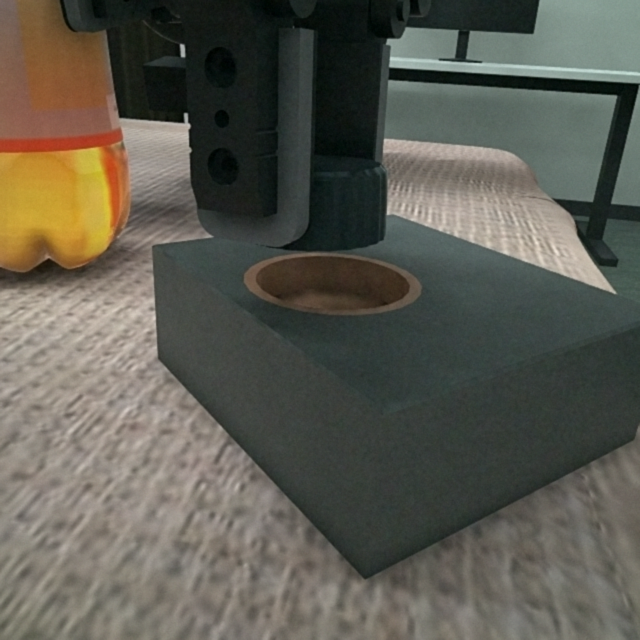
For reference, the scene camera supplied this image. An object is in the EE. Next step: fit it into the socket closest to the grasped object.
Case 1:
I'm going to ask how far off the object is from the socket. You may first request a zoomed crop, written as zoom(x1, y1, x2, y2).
zoom(120, 80, 490, 450)
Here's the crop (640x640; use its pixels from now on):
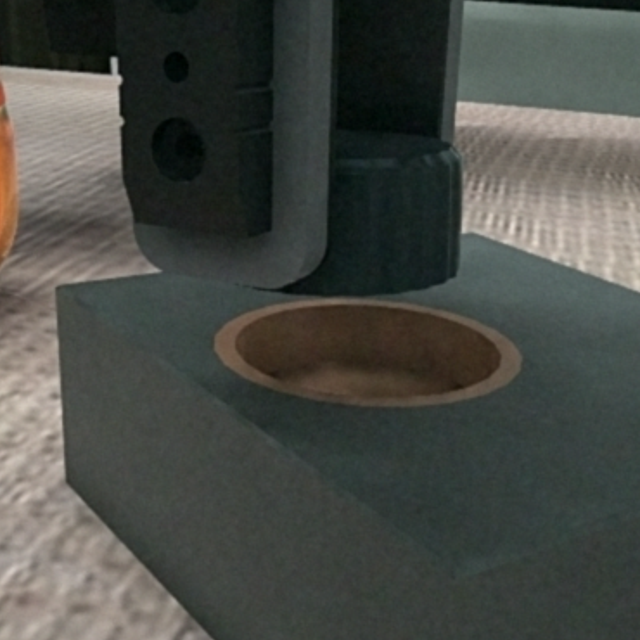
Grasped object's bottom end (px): (335, 265)
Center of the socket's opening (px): (368, 346)
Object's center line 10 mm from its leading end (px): (336, 186)
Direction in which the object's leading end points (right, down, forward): [-0.02, 0.93, 0.36]
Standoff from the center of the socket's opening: 12.0 mm
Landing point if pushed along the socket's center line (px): (330, 353)
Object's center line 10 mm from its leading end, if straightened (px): (339, 186)
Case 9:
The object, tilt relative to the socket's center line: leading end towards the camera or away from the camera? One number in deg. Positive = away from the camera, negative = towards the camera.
-3
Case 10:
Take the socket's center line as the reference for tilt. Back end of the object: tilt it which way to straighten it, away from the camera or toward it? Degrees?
Toward the camera, 3°
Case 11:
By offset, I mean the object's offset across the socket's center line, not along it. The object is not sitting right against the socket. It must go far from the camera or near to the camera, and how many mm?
Far from the camera, by 3.8 mm.
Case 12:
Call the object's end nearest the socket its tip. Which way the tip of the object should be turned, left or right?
It should be turned to the left.
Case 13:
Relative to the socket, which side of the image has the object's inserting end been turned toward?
Right
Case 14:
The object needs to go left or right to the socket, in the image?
Right
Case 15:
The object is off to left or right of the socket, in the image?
Left
